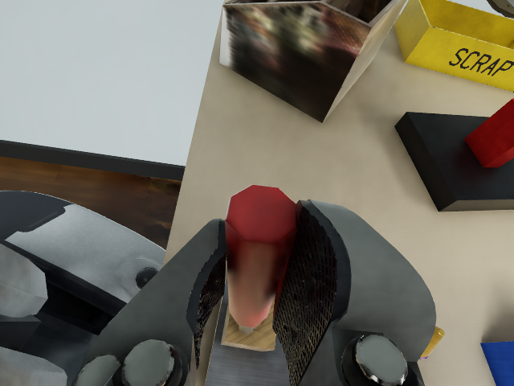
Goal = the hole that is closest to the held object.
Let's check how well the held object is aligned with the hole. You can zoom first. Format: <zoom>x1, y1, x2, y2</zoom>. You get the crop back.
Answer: <zoom>190, 280, 290, 380</zoom>
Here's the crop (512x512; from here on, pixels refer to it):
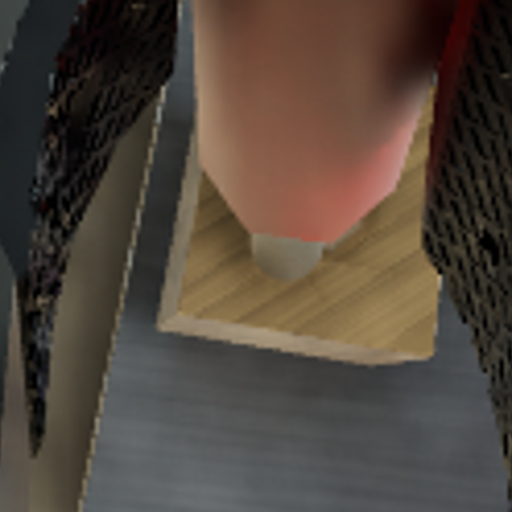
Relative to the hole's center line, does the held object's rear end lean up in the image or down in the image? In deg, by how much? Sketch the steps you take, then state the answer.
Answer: Leading end at (286,241)
50 mm back along its center line: (306,103)
If it were straight, that would be at (373,182)
The difference has a component of 78.3 px up in the image
At about 12.25 px/mm, that's 78.3 / 12.25 = 6.4 mm
Its rear end leans asin(6.4 / 50) = 7° that way, so its leading end points down in the image
So: Up, 7°
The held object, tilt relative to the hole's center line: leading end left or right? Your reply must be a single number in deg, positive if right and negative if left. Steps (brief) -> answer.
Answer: Leading end at (286,241)
50 mm back along its center line: (306,103)
If it were straight, that would be at (373,182)
The difference has a component of 64.8 px left
At about 11.32 px/mm, that's 64.8 / 11.32 = 5.7 mm
Its rear end leans asin(5.7 / 50) = 7° that way, so its leading end points right
So: 7
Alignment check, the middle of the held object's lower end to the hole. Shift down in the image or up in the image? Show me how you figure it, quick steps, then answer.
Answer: Leading end at (286,241), hole at (325,195)
Gap along the axis ≈ 1.9 mm
Pushed straight in, it lands at (284,243)
Its miss has a component of 49.2 px down in the image
Scale that way ≈ 9.25 px/mm
Offset = 49.2 / 9.25 = 5.3 mm
So: Up
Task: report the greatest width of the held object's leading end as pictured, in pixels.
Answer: 79 px
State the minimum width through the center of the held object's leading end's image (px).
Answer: 73 px
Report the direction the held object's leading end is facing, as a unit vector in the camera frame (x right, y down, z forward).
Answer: [-0.07, 0.63, 0.77]
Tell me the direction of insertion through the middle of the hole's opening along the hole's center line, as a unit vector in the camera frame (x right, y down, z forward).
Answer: [-0.18, 0.52, 0.84]
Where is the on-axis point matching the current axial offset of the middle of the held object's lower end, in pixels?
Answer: (327,192)
